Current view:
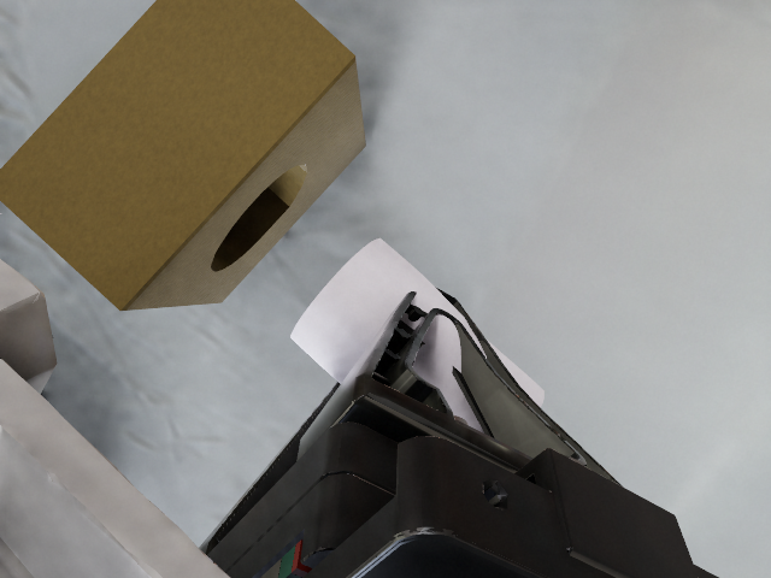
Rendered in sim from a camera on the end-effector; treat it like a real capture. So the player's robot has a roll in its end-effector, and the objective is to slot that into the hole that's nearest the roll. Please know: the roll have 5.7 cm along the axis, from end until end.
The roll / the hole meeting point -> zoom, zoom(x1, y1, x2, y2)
zoom(90, 140, 490, 540)
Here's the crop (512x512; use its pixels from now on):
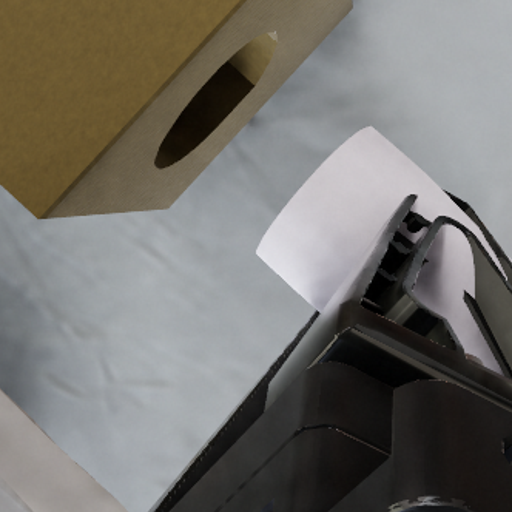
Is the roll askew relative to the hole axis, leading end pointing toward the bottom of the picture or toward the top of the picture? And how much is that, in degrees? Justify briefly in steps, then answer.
Leading end at (315, 191)
30 mm back along its center line: (423, 290)
If it were straight, that would be at (422, 290)
The difference has a component of 0.0 px toward the top of the picture
At about 4.92 px/mm, that's 0.0 / 4.92 = 0.0 mm
Its rear end leans asin(0.0 / 30) = 0° that way
Answer: 0°
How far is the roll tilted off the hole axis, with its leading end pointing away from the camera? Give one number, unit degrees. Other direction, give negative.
5
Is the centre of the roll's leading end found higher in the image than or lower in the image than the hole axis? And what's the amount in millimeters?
0.1 mm higher
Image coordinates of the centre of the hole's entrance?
(217, 102)
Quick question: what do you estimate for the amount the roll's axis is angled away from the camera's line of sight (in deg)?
82
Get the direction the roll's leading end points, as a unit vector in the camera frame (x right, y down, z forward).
[-0.74, -0.67, 0.08]
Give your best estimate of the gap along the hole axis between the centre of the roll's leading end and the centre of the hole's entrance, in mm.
27.8
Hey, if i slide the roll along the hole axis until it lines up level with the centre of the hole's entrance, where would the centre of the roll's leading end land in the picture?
(215, 99)
